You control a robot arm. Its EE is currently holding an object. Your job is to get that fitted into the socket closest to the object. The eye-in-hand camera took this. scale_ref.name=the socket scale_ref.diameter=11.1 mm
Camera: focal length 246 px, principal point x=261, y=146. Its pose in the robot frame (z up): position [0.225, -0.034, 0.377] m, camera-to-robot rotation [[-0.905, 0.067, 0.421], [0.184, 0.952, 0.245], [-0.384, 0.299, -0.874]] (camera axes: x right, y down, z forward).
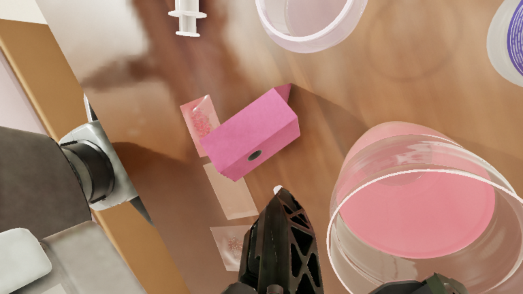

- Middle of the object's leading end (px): x=277, y=187
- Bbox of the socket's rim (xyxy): [247, 150, 261, 160]
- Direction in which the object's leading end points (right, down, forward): [-0.36, -0.74, 0.56]
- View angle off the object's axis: 66 deg
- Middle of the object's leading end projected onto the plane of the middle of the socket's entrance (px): x=256, y=157
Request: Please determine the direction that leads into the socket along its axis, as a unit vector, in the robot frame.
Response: [0.60, -0.73, -0.33]
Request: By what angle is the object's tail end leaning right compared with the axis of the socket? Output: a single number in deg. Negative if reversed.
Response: -9
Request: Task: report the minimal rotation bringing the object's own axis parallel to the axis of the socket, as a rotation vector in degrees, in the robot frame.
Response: [-12, -10, 0]
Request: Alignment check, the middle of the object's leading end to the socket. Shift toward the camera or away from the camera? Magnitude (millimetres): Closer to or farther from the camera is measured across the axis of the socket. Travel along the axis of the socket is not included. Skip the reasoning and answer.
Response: 5.0 mm toward
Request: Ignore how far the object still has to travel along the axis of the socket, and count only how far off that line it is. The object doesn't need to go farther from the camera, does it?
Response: No, it doesn't.
